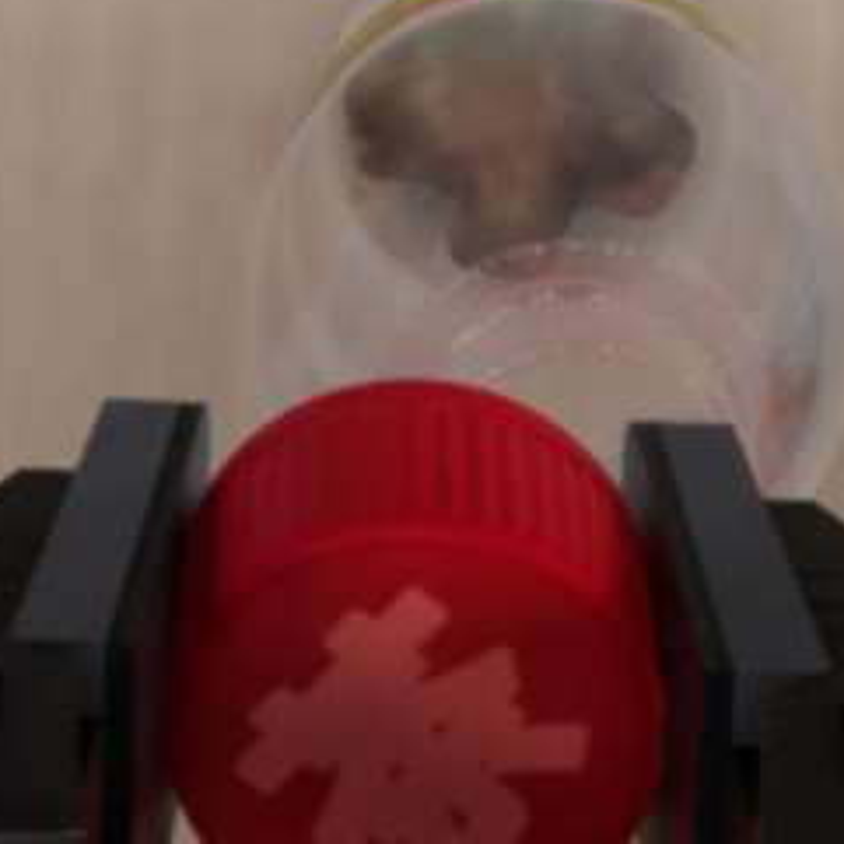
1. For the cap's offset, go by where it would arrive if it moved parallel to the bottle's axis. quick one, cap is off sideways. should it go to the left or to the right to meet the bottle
to the right
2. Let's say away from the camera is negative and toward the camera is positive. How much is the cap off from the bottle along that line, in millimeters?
+1 mm
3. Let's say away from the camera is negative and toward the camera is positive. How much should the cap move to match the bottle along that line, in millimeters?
-1 mm
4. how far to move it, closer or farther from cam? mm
farther, 1 mm
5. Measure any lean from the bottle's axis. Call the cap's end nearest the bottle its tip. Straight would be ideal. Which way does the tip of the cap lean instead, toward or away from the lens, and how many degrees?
Toward the lens, 13°
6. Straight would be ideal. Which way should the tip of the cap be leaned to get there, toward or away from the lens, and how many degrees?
Away from the lens, 13°
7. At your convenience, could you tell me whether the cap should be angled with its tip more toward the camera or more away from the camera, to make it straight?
Away
